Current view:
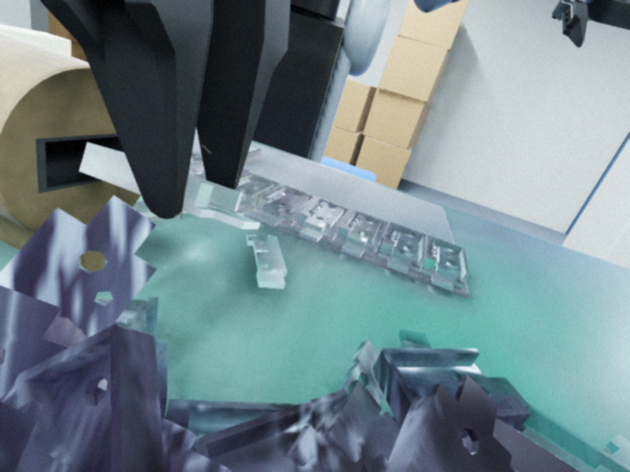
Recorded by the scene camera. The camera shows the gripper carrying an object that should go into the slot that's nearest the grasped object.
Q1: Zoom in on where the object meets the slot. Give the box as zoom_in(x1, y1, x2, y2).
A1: zoom_in(0, 70, 320, 390)
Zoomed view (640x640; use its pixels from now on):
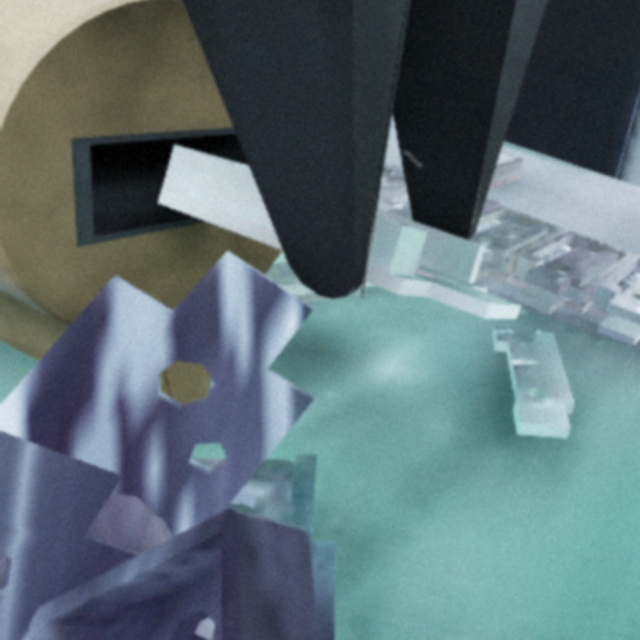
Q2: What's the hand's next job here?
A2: Tilt the object's rear end 2.6 degrees toward the bottom of the picture, pivoting on its leading end. Twist it 19.1 degrees counterclockwise, as seen from its rear end. Then guide it straight in.
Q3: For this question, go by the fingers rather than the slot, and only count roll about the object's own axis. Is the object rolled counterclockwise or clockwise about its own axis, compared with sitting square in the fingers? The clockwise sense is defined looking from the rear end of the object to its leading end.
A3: Clockwise
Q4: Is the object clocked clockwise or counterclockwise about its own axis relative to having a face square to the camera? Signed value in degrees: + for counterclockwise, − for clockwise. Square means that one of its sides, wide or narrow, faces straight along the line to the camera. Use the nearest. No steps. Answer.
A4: 5.4
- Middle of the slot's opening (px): x=186, y=179
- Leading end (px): x=228, y=188
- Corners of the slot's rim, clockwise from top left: x=89, y=145, x=263, y=131, x=259, y=205, x=94, y=236
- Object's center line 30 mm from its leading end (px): x=447, y=267
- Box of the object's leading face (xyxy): [151, 142, 291, 224]
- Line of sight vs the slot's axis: 44.1 degrees
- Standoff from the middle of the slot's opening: 6.0 mm
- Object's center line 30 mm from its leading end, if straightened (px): x=443, y=279
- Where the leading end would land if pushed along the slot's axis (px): x=190, y=171
